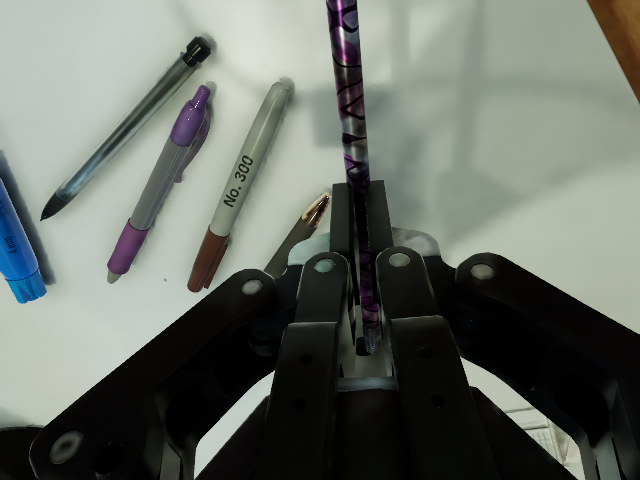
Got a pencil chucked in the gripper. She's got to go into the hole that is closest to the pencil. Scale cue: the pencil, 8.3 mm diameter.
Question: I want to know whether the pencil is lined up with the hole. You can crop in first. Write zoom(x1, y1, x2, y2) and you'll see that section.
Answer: zoom(320, 290, 420, 390)
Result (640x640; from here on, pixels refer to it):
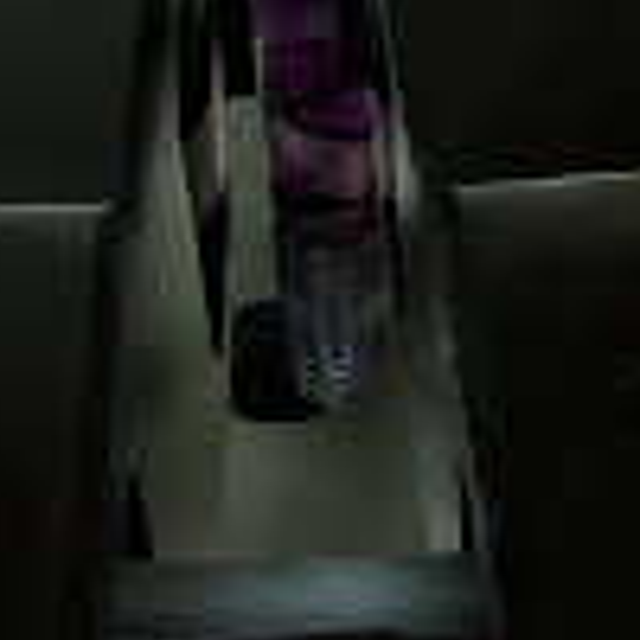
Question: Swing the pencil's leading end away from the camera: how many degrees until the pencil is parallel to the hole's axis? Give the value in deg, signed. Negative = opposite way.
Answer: -4
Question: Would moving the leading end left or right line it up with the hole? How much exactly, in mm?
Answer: 4.7 mm left
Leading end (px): (345, 372)
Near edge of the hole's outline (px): (285, 424)
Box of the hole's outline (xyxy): [198, 299, 358, 424]
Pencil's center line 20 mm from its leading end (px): (328, 191)
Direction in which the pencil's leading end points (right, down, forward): [0.14, 0.78, 0.61]
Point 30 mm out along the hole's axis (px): (242, 60)
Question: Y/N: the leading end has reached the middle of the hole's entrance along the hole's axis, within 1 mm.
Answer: Yes
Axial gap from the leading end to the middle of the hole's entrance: 0.4 mm
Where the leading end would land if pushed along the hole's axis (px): (345, 375)
